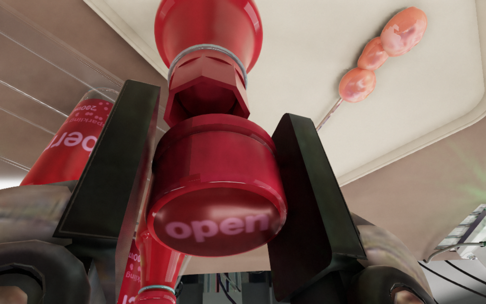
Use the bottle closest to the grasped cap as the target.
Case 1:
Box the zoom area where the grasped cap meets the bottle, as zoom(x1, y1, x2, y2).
zoom(80, 24, 360, 304)
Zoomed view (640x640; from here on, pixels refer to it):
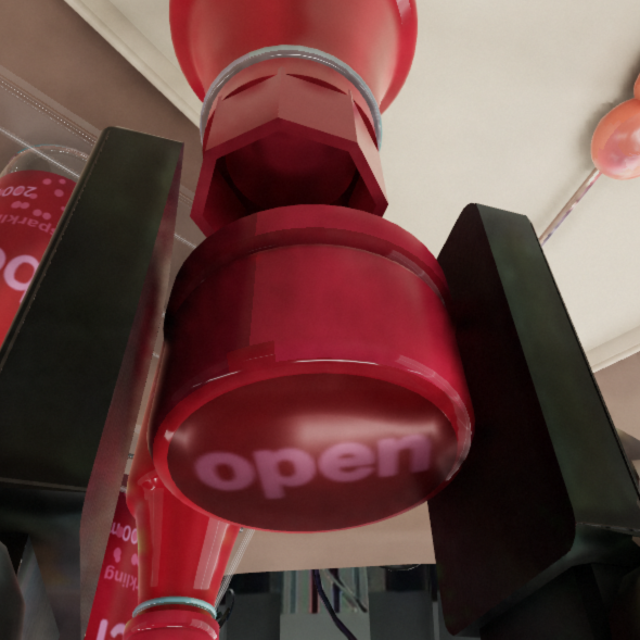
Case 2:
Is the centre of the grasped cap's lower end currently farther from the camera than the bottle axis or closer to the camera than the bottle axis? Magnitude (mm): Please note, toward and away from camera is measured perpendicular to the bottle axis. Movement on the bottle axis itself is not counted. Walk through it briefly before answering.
Leading end at (313, 318), bottle at (289, 210)
Gap along the axis ≈ 16.3 mm
Pushed straight on, it lands at (311, 228)
Its miss has a component of 18.0 px farther from the camera
Scale that way ≈ 6.68 px/mm
Offset = 18.0 / 6.68 = 2.7 mm
Final answer: 2.7 mm farther
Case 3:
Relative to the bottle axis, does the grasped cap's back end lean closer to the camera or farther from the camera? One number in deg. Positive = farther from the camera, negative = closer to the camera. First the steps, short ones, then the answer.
If it were straight, the grasped cap would be seen about 44° from end-on
It's seen about 45° from end-on
Its back end leans 45 - 44 = 1° farther from the camera, so its leading end points closer to the camera
Final answer: 1
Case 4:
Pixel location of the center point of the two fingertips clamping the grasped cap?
(318, 257)
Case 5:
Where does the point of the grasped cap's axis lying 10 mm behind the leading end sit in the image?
(314, 394)
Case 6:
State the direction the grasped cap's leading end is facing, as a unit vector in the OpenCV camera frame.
[-0.09, -0.68, 0.73]
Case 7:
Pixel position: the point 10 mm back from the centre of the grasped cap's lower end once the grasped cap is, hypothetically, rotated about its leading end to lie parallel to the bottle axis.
(314, 393)
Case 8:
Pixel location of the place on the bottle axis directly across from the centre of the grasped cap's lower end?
(286, 299)
